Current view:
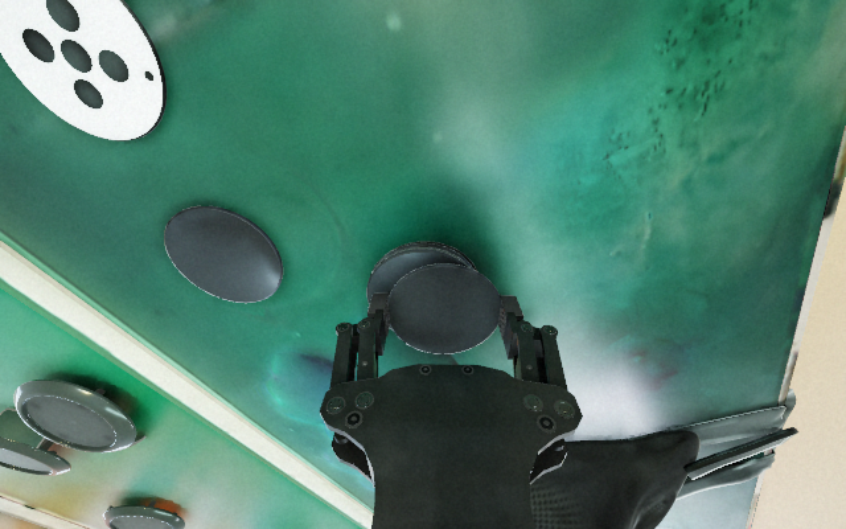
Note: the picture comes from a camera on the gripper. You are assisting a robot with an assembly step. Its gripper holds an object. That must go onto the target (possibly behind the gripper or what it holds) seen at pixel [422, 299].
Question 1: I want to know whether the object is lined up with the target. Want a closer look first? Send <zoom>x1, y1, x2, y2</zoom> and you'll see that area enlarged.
<zoom>270, 160, 560, 450</zoom>
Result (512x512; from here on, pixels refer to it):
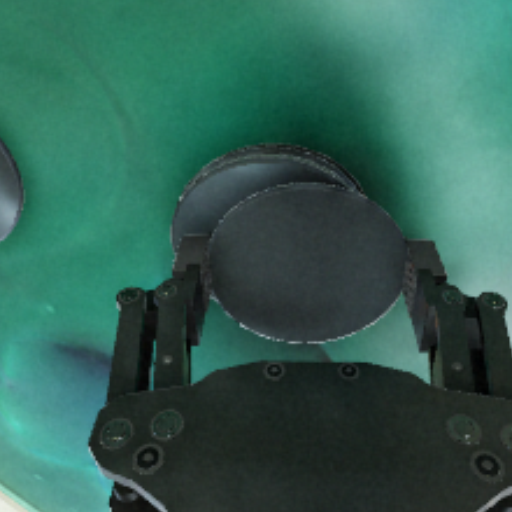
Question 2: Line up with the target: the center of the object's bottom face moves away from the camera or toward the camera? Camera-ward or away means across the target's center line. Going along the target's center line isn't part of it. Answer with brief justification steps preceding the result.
Leading end at [306, 267], target at [269, 246]
Gap along the axis ≈ 4.1 mm
Pushed straight on, it lands at [306, 258]
Its miss has a component of 11.6 px away from the camera
Scale that way ≈ 2.4 px/mm
Offset = 11.6 / 2.4 = 4.8 mm
=> Toward
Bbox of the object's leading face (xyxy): [206, 182, 408, 336]
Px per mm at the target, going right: 3.1
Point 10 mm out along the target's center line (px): [267, 267]
